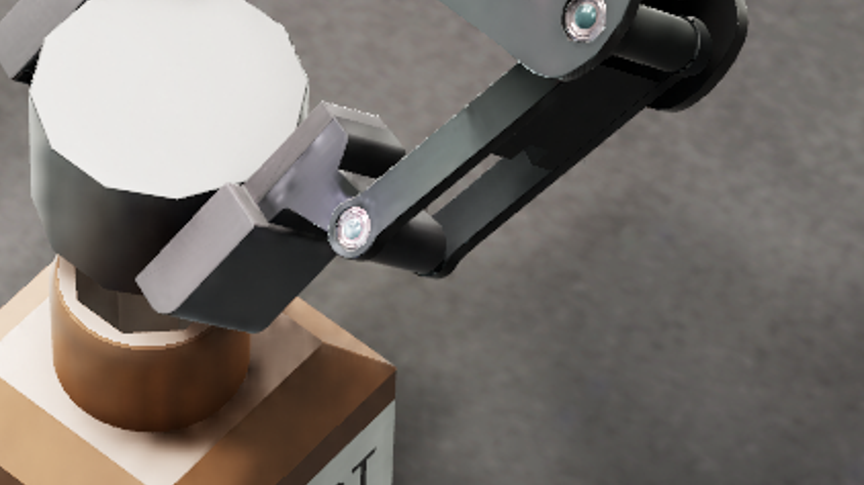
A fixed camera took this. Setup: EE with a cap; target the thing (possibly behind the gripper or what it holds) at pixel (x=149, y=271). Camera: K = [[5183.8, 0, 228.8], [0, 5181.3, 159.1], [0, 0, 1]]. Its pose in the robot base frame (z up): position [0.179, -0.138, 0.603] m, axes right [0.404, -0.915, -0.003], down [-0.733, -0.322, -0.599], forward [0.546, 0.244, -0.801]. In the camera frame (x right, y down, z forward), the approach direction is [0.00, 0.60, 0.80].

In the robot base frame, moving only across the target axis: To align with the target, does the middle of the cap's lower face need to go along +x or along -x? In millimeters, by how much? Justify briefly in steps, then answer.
Move right ≈ -2.7 mm, along [0.43, -0.90, 0.00]
Move farther from the camera ≈ -9.8 mm, along [0.90, 0.43, 0.00]
x: -2.7 × 0.43 + -9.8 × 0.9 = -10.0 mm
So: 10.0 mm -x
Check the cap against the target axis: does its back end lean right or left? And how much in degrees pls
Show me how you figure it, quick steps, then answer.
Leading end at [167, 191]
20 mm back along its center line: [169, 96]
If it were straight, that would be at [165, 96]
The difference has a component of 3.0 px right
At about 7.97 px/mm, that's 3.0 / 7.97 = 0.4 mm
Its back end leans asin(0.4 / 20) = 1° that way, so its leading end points left
So: 1° right
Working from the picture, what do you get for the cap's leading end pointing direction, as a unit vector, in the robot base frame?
[-0.01, 0.02, -1.00]
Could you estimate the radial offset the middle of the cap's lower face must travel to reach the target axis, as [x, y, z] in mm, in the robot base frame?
[-10.0, -1.8, 0.0]
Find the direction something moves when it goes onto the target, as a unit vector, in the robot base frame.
[0.00, 0.00, -1.00]
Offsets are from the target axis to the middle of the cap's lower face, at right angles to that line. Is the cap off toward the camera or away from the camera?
away from the camera
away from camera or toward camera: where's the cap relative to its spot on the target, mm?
away from camera, 9.8 mm
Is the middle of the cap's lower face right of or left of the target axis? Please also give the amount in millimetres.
2.7 mm right
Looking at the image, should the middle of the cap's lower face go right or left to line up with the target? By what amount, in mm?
2.7 mm left
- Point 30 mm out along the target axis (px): [145, 130]
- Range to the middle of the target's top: 66.4 cm
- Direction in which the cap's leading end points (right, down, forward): [-0.02, 0.60, 0.80]
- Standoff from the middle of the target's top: 3.9 mm
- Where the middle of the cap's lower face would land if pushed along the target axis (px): [168, 209]
